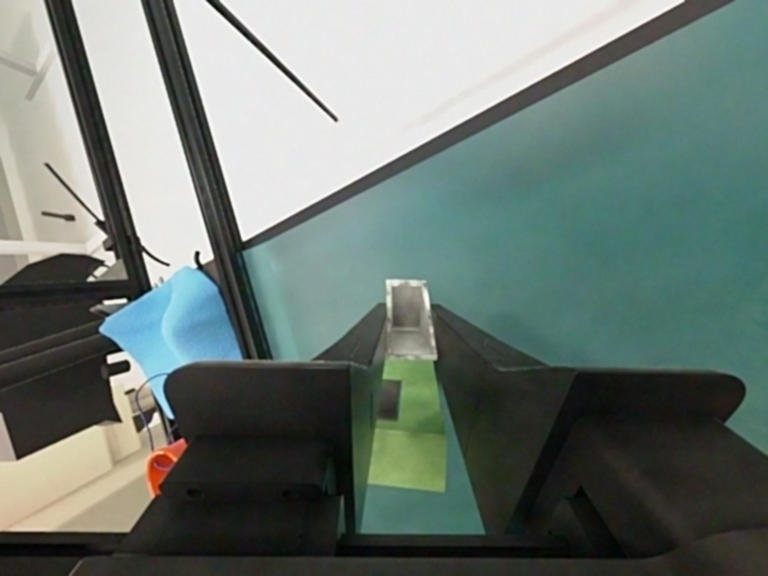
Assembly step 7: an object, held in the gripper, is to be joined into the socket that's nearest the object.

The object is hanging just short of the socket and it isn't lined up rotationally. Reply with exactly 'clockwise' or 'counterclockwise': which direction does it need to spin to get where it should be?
clockwise
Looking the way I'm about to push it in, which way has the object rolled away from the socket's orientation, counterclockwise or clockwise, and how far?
Counterclockwise, 8°.
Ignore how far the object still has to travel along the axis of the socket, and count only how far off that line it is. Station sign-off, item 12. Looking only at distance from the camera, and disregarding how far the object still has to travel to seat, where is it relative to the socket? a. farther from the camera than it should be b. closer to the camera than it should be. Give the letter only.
b
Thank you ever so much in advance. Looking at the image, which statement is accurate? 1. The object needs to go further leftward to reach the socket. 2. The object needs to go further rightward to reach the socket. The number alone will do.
1
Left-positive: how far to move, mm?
13.1 mm
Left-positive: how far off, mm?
-13.1 mm
